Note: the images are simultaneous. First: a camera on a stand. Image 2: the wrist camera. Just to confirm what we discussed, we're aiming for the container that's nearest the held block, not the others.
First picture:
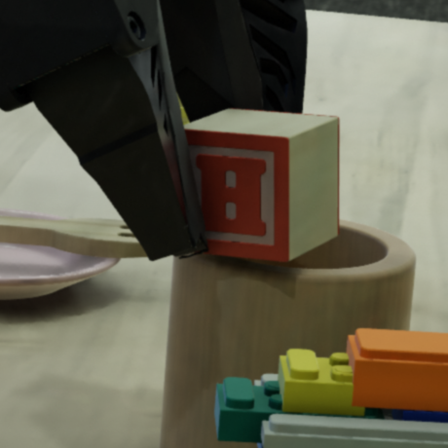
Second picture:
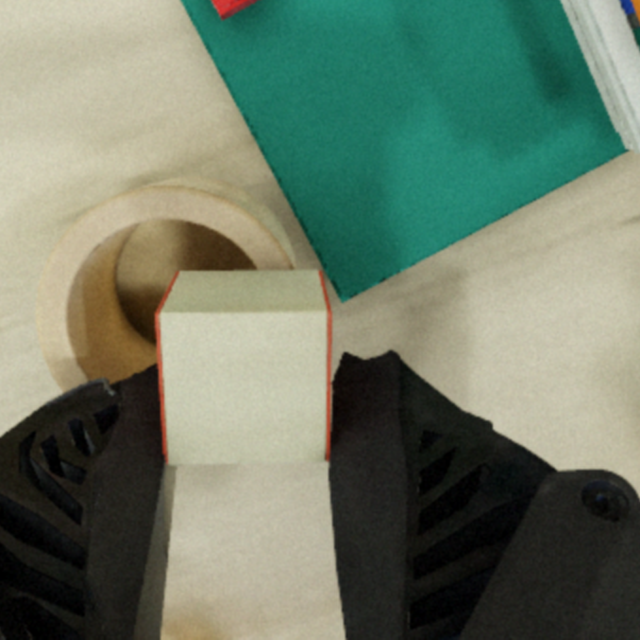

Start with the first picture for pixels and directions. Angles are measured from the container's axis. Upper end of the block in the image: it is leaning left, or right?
left
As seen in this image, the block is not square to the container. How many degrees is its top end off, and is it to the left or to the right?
5 degrees, to the left
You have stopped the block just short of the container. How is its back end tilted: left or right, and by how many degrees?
Left, 5°
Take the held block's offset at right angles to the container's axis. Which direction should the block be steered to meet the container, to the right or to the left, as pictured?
It should be steered to the right.
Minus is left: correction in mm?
9.0 mm
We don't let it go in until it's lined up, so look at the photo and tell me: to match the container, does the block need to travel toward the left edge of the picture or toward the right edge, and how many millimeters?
Toward the right edge, 9.0 mm
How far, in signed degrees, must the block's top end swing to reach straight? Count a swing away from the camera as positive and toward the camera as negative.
-2°
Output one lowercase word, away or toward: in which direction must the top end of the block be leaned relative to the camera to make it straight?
toward
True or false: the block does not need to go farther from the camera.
False
